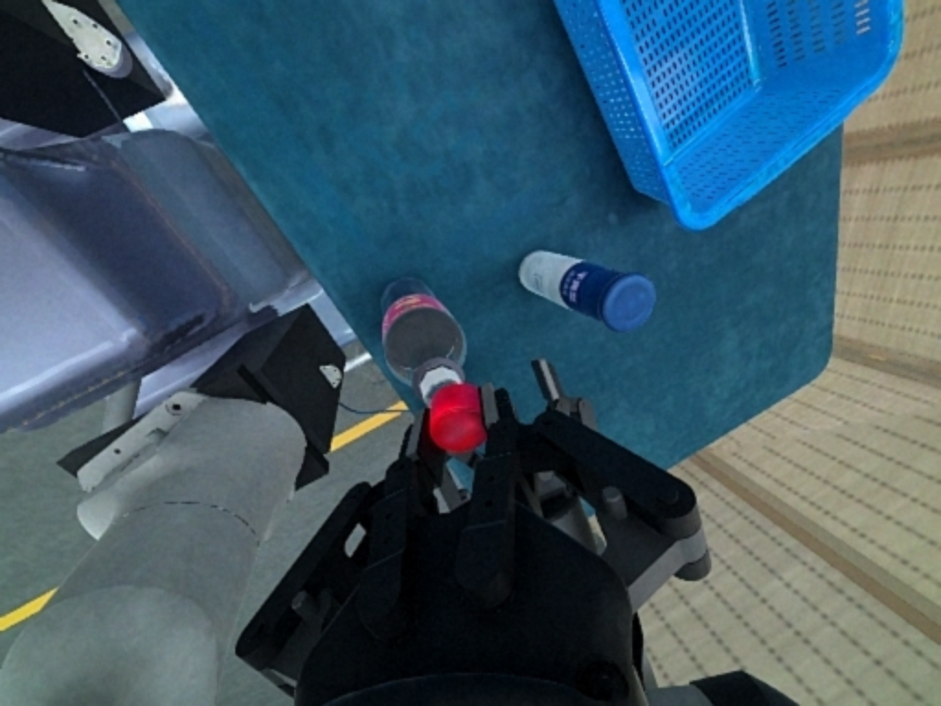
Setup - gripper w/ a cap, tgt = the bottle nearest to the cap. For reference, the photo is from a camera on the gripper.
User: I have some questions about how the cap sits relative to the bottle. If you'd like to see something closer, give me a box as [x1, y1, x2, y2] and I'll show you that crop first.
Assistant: [340, 310, 530, 500]
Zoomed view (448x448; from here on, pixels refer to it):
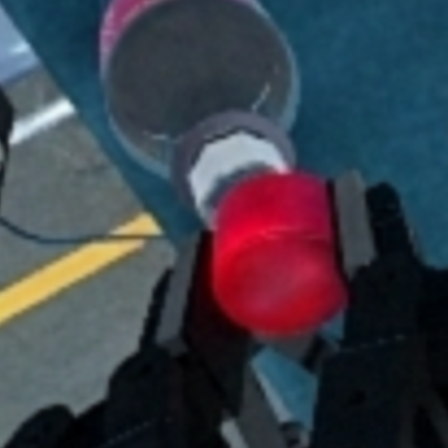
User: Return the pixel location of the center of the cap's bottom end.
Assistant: x=281, y=226
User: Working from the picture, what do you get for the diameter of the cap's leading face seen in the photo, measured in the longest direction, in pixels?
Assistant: 134 px
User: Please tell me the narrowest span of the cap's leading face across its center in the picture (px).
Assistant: 104 px
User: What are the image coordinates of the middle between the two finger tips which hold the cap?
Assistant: x=286, y=253
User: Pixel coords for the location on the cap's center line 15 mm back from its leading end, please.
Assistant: x=284, y=272
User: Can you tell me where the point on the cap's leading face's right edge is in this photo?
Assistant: x=346, y=208
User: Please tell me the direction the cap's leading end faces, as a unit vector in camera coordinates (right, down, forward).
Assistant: [-0.07, -0.51, 0.86]
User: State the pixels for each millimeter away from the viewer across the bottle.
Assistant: 3.6
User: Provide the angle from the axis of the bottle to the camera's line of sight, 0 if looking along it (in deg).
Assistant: 31°
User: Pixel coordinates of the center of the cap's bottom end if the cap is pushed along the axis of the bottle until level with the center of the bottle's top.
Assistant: x=268, y=196
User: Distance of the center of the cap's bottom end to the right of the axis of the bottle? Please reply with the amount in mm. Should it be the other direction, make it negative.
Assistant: 5.1
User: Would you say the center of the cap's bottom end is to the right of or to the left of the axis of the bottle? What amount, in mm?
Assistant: Right, 5.1 mm
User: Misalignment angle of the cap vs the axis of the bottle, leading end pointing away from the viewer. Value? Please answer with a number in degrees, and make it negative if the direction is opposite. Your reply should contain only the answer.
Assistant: -5
